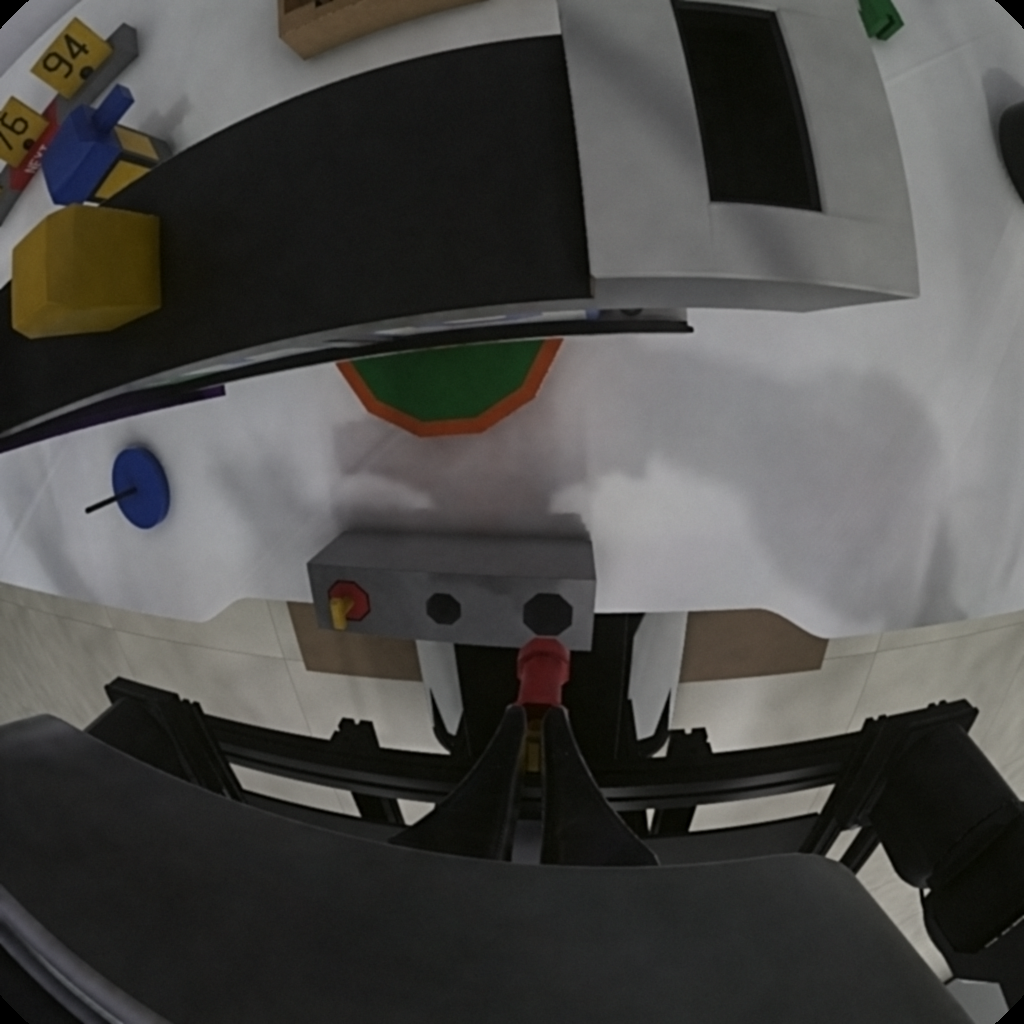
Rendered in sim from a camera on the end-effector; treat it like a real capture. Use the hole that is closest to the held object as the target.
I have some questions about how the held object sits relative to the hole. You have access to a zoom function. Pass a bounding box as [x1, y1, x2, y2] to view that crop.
[430, 520, 670, 760]
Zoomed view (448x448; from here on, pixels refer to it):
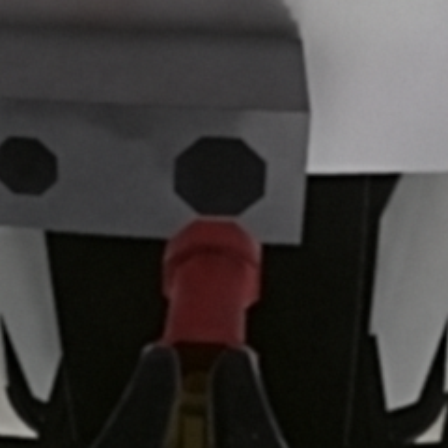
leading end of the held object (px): (213, 255)
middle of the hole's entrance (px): (219, 177)
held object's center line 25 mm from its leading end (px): (205, 330)
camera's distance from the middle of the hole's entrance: 21.1 cm
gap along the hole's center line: 0.0263 m
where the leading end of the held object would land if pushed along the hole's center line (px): (219, 190)
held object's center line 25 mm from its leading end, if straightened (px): (206, 332)
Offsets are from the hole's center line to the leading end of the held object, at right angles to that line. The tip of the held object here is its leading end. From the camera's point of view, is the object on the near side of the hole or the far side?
The far side.
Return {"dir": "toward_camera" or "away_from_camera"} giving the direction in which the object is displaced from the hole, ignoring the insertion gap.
{"dir": "away_from_camera"}
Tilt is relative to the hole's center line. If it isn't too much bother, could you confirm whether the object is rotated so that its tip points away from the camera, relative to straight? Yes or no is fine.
Yes
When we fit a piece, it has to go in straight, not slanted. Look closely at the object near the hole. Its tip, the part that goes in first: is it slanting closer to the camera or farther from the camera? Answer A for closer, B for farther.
B
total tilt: 2°
